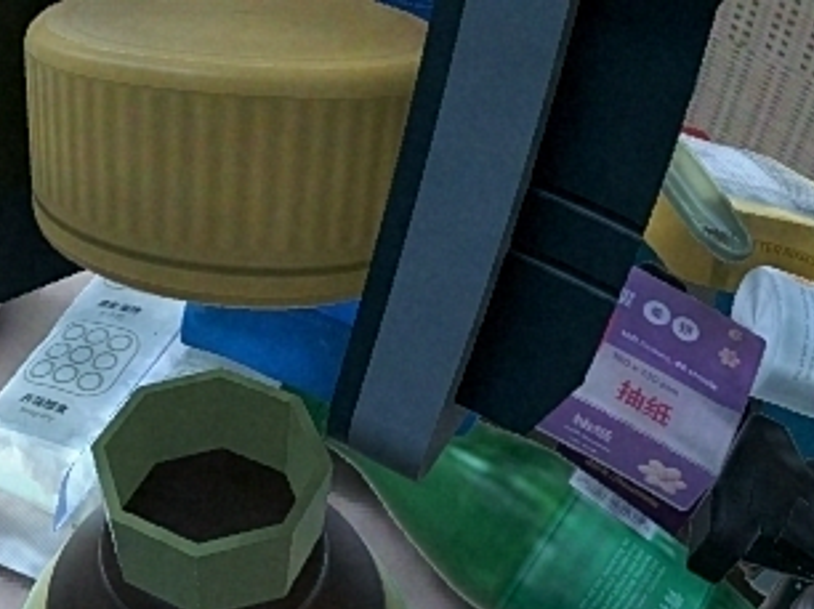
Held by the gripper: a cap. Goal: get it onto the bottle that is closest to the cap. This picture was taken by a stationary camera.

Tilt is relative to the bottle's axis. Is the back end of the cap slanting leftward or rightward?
It slants rightward.
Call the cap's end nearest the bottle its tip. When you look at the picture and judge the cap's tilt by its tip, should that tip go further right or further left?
The tip should go further right.
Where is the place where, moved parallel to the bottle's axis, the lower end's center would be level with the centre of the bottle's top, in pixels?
(241, 451)
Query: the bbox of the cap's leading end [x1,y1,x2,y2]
[37, 135, 438, 317]
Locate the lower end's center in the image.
(238, 207)
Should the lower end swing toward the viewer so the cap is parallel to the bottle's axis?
no
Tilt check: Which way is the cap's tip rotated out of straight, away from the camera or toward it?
The tip is rotated 7° toward the camera.
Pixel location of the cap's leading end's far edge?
(228, 135)
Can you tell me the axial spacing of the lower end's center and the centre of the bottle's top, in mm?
31 mm
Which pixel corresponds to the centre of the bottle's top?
(209, 453)
